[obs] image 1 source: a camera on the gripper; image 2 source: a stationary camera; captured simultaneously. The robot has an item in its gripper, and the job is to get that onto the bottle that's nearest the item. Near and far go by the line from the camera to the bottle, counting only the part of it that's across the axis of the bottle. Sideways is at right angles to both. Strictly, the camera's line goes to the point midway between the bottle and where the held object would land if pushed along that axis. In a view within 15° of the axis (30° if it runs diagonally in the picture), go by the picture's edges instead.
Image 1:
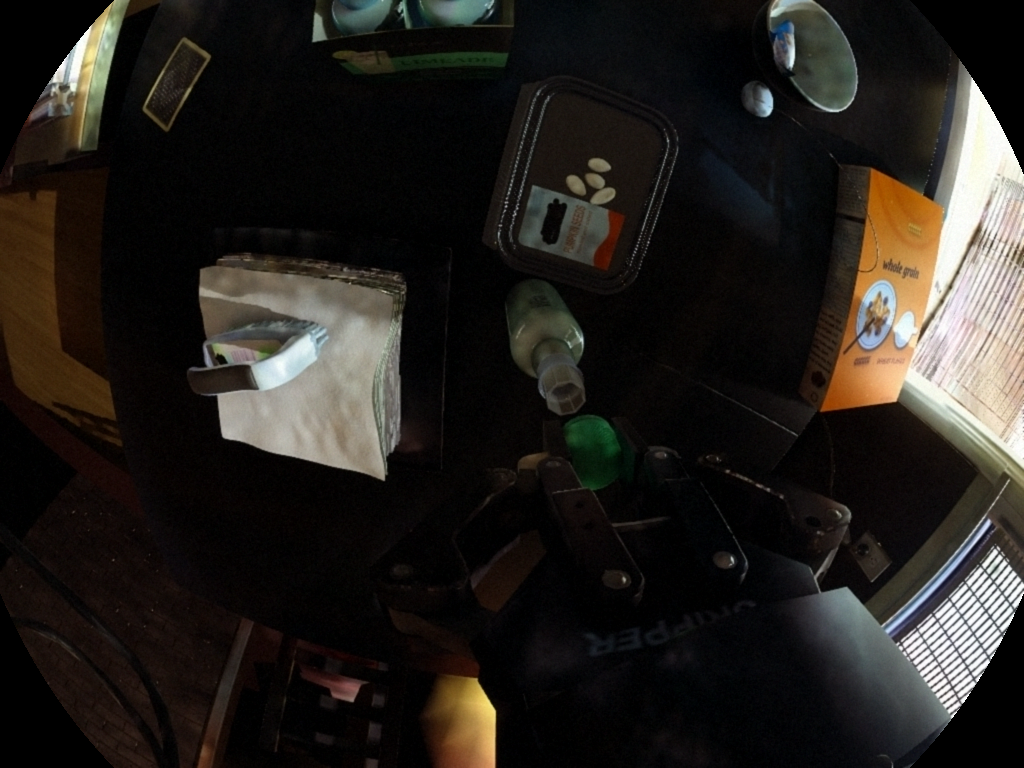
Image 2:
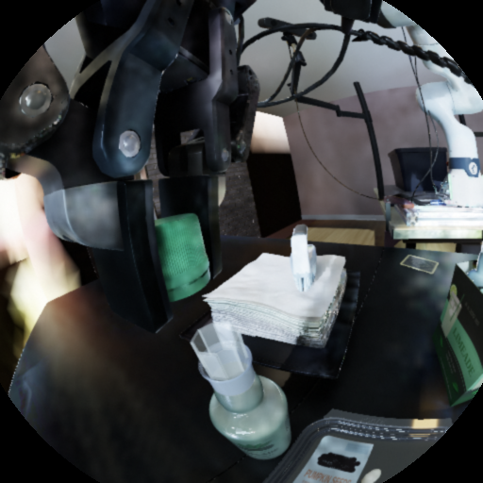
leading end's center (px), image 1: [585, 438]
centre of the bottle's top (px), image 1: [566, 398]
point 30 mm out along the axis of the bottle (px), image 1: [578, 434]
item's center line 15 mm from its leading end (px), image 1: [591, 459]
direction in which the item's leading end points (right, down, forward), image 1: [-0.02, -0.44, 0.90]
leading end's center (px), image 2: [174, 283]
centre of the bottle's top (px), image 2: [214, 337]
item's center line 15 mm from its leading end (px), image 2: [162, 240]
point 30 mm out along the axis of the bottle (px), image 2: [189, 271]
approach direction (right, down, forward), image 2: [0.21, 0.94, 0.27]
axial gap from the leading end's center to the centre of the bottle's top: 27.3 mm
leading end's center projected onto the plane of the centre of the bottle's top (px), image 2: [199, 341]
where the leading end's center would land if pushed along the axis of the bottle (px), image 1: [573, 406]
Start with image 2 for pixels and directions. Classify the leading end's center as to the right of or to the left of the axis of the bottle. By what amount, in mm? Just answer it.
6.2 mm left
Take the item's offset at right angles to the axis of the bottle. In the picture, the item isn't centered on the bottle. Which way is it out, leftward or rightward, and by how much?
Leftward, 6.2 mm
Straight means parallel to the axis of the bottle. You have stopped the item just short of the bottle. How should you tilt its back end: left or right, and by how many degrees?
Left, 3°
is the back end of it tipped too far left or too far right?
right
